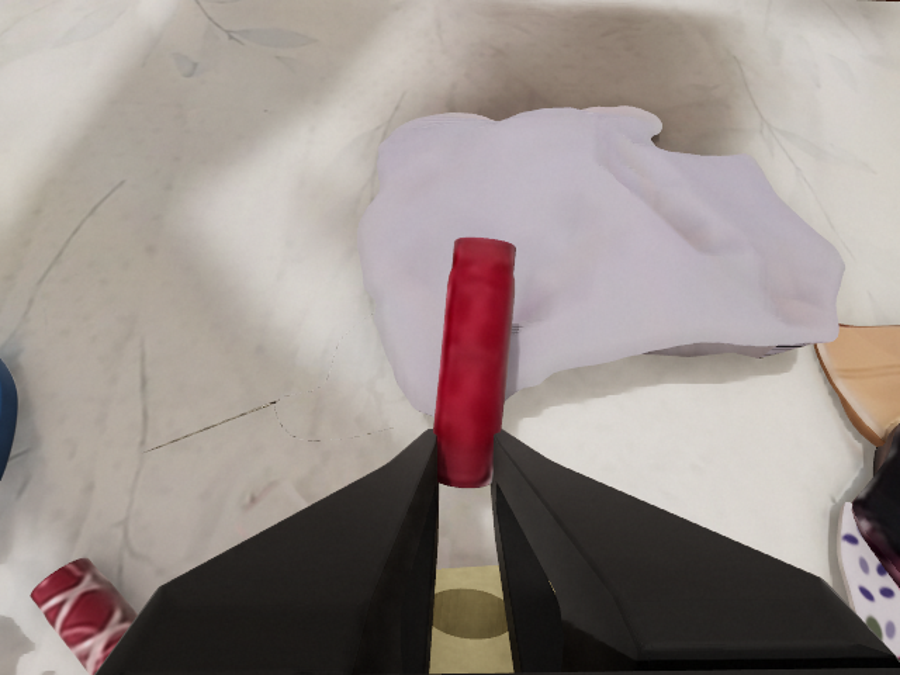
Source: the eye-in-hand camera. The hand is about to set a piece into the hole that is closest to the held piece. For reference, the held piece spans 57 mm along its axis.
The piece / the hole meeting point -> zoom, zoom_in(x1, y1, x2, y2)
zoom_in(220, 150, 740, 670)
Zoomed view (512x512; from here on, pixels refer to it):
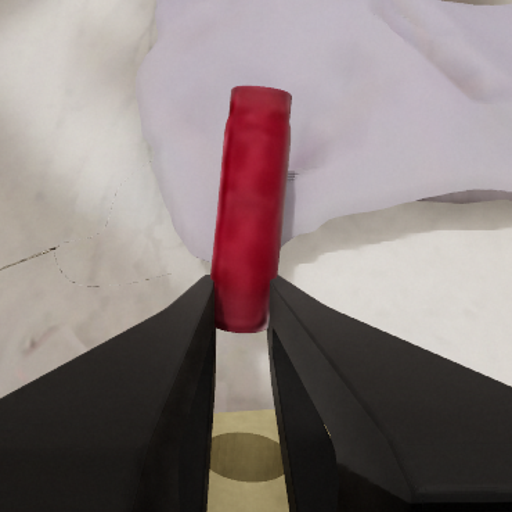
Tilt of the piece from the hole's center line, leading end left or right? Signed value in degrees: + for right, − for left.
0
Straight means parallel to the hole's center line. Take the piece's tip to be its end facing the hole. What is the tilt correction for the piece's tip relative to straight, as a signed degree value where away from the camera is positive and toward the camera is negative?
-3°
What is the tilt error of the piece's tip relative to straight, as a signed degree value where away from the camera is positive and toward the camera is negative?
+3°
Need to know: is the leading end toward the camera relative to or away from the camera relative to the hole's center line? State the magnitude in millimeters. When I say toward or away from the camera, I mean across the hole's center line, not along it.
toward, 2 mm
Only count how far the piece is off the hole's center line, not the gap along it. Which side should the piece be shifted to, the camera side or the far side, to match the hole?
The far side, 2 mm.
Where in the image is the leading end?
(238, 324)
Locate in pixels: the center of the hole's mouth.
(246, 454)
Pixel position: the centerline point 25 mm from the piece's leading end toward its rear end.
(248, 223)
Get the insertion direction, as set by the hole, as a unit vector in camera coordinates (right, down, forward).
[-0.10, 0.99, -0.04]
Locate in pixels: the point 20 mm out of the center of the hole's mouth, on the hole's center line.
(254, 372)
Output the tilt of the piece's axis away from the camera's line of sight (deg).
71 degrees
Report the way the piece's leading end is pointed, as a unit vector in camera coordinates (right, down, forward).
[-0.10, 1.00, 0.02]
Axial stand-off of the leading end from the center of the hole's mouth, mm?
32 mm
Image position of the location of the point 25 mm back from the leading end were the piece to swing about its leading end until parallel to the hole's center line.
(249, 222)
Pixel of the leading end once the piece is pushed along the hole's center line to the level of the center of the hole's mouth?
(225, 456)
